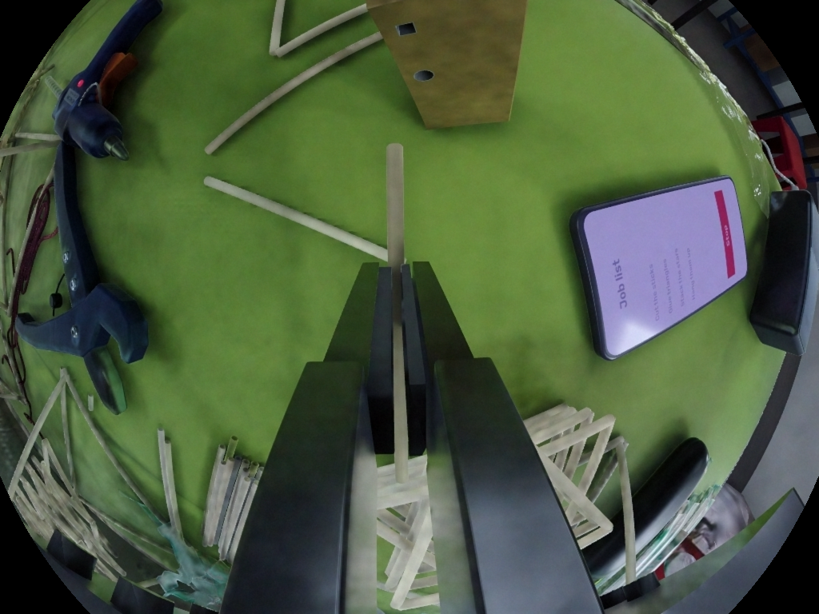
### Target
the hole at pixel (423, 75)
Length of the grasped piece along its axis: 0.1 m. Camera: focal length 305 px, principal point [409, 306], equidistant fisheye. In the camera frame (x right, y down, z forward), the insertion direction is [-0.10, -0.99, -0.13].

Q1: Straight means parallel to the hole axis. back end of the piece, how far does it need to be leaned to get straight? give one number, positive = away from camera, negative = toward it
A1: -3°

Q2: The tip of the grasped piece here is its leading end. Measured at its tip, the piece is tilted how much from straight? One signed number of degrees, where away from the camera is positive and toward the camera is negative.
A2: -3°

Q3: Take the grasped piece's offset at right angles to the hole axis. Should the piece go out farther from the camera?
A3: Yes

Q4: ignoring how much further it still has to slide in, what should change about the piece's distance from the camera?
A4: make it farther

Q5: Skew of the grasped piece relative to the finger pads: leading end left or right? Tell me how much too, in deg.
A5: 0°

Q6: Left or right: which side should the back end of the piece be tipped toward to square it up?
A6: Right

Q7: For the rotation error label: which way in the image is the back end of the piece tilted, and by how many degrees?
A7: Left, 5°
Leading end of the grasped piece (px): [394, 145]
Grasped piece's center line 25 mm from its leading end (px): [395, 240]
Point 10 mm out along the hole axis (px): [427, 102]
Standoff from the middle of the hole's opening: 25.5 mm
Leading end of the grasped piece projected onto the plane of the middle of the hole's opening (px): [387, 68]
